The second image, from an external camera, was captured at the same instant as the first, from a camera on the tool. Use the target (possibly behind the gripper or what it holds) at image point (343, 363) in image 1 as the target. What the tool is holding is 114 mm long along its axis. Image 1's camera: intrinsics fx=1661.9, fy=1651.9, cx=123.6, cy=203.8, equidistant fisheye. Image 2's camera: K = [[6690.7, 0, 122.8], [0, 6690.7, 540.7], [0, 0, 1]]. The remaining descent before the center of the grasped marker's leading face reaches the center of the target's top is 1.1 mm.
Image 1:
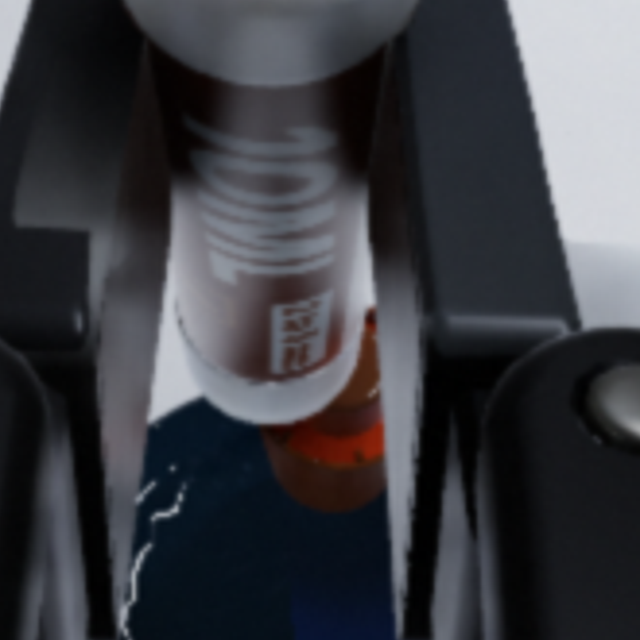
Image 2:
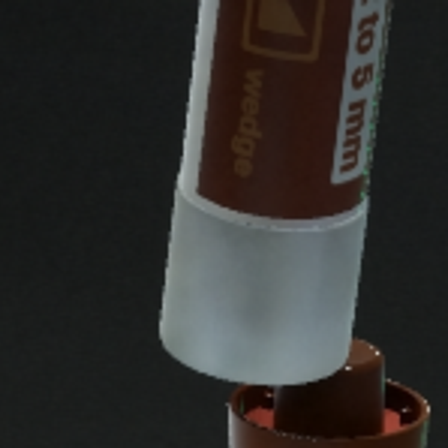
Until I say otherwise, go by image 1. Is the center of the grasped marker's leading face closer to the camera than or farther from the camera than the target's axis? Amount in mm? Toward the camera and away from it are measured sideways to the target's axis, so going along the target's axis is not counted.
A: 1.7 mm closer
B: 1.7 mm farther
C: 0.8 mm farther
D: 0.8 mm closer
B

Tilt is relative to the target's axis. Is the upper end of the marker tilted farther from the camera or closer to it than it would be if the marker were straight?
closer

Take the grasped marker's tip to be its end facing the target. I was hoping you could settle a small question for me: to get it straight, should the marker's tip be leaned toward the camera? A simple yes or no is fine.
Yes
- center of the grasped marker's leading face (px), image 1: (270, 339)
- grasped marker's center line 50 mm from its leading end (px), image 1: (271, 155)
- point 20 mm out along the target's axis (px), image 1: (352, 281)
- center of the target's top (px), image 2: (331, 350)
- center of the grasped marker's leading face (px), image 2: (253, 344)
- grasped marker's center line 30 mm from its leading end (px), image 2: (290, 49)
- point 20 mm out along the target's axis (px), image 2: (341, 147)
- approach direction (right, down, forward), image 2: [-0.03, 0.93, 0.36]
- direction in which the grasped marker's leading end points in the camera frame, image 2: [-0.10, 0.89, 0.45]
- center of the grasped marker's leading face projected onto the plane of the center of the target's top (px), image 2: (253, 356)
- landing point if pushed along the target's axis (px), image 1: (270, 343)
